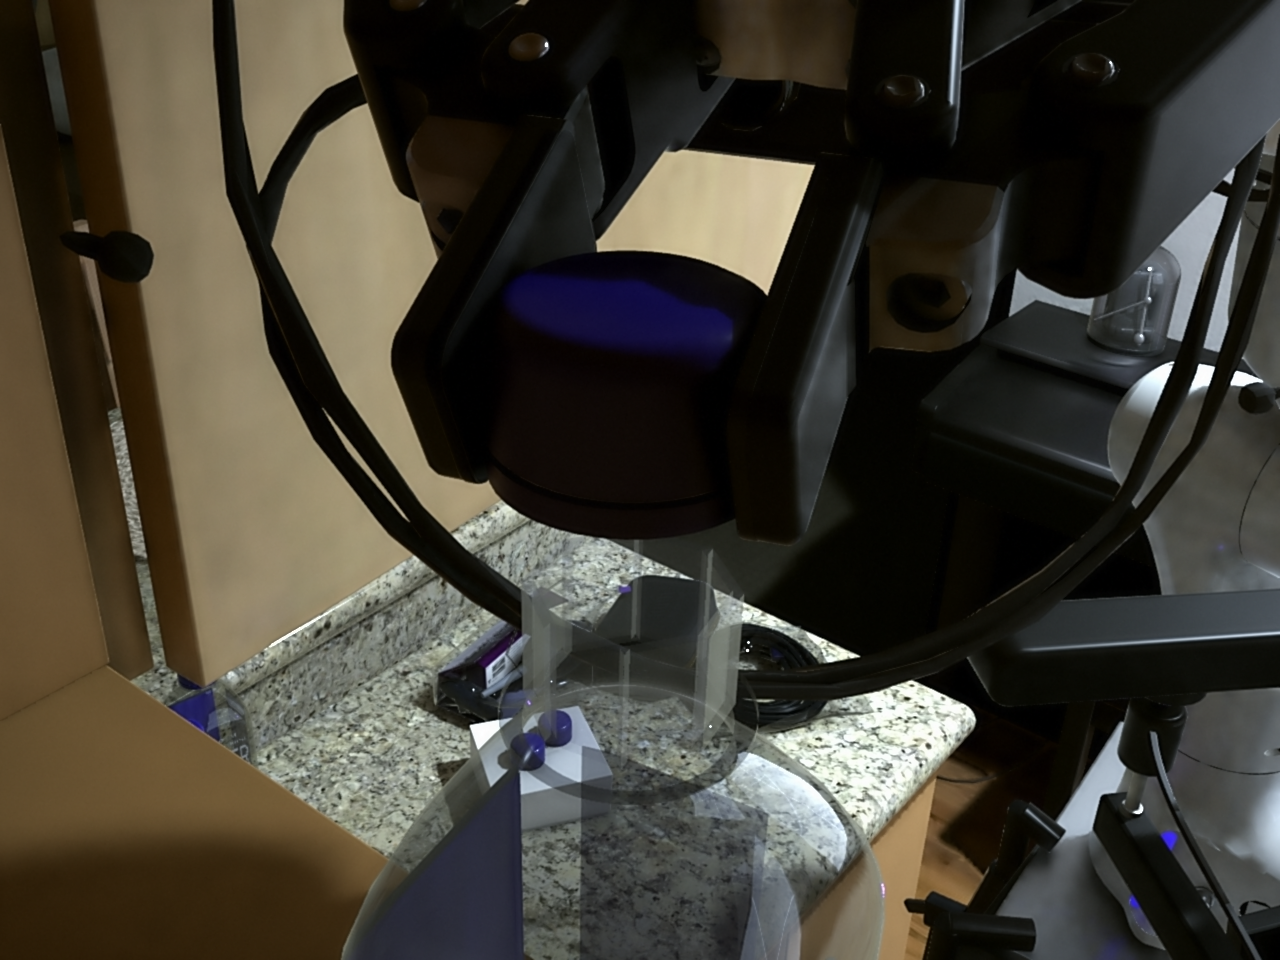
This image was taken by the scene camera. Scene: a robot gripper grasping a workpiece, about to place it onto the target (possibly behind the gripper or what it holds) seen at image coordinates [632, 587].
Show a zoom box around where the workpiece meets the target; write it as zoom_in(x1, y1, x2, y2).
zoom_in(340, 170, 970, 800)
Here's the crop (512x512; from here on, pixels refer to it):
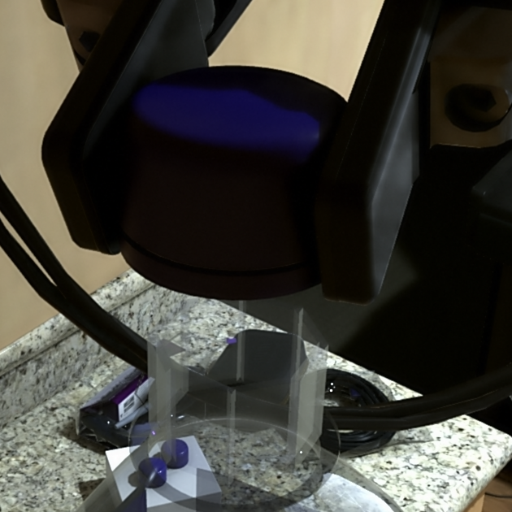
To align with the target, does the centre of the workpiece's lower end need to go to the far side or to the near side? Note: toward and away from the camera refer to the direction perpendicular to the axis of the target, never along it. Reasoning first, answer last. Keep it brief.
Leading end at (234, 240), target at (237, 338)
Gap along the axis ≈ 17.3 mm
Pushed straight on, it lands at (231, 346)
Its miss has a component of 7.9 px to the near side
Scale that way ≈ 4.07 px/mm
Offset = 7.9 / 4.07 = 1.9 mm
Answer: Far side
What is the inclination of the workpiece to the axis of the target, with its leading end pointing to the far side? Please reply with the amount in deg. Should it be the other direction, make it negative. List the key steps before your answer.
If it were straight, the workpiece would be seen about 60° from end-on
It's seen about 61° from end-on
Its top leans 61 - 60 = 1° to the far side, so its leading end points to the near side
Answer: -1
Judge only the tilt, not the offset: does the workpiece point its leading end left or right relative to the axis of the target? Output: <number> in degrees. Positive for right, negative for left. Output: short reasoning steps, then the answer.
Leading end at (234, 240)
20 mm back along its center line: (237, 98)
If it were straight, that would be at (238, 100)
The difference has a component of 1.3 px left
At about 8.06 px/mm, that's 1.3 / 8.06 = 0.2 mm
Its top leans asin(0.2 / 20) = 1° that way, so its leading end points right
Answer: 1
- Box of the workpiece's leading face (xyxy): [119, 188, 350, 301]
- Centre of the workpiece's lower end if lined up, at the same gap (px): (240, 232)
